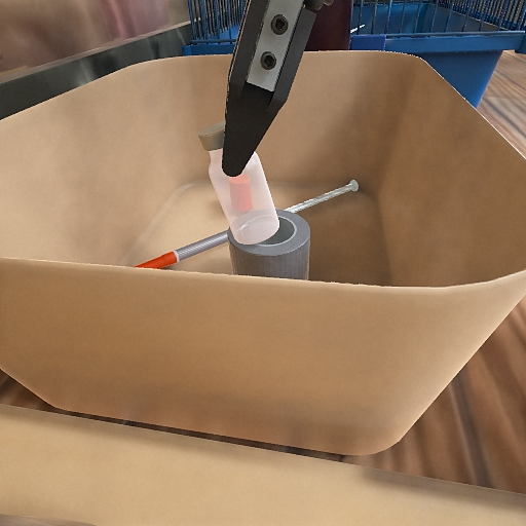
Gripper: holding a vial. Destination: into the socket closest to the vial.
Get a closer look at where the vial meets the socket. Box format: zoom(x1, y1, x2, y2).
zoom(110, 60, 340, 290)
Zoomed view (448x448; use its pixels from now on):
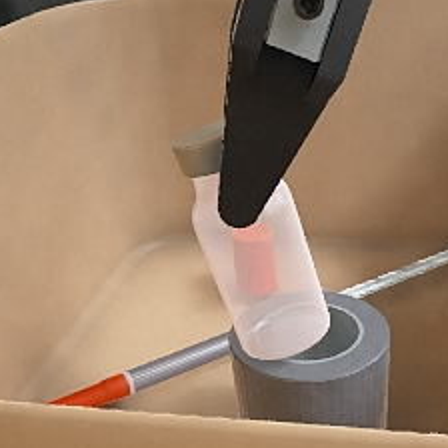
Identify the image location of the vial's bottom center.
(287, 336)
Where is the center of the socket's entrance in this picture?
(308, 331)
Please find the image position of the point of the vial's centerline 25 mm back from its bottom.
(254, 245)
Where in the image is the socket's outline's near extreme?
(311, 360)
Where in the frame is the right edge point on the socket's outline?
(359, 328)
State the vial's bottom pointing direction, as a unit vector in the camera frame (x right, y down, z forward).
[0.29, 0.79, 0.53]
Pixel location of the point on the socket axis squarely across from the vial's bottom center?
(308, 322)
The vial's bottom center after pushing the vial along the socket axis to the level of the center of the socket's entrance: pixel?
(288, 345)
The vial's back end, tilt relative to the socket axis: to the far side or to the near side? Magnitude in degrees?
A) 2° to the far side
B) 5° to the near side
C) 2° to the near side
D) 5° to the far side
D
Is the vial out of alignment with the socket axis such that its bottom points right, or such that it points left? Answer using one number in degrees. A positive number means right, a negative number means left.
+14
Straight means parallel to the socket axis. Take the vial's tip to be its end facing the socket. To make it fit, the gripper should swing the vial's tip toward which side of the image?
Left
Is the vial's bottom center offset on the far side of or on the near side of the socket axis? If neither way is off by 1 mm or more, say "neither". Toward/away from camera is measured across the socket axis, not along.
near side
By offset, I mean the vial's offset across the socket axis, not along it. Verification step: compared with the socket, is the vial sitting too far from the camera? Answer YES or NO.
NO
